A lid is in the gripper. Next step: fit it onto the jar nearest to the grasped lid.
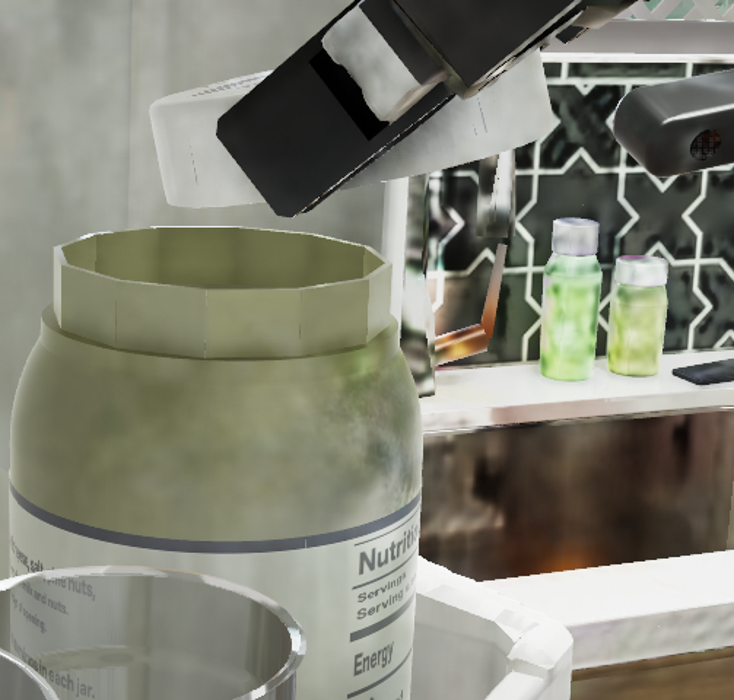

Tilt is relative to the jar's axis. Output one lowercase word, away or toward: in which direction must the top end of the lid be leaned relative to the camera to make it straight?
toward

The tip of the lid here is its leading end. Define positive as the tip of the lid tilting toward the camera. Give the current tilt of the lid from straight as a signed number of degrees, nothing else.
2

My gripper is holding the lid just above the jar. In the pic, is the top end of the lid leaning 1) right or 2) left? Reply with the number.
2

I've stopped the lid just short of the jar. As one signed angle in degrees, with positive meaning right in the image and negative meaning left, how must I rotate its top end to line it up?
13°

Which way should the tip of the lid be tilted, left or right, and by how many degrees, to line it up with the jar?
Left, 13 degrees

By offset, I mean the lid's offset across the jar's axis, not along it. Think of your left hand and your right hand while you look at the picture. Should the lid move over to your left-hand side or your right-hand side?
It should move over to the left-hand side.

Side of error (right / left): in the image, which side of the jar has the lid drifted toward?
Right

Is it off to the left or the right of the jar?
right

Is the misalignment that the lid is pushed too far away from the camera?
No

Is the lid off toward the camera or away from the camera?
toward the camera

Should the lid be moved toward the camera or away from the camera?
away from the camera
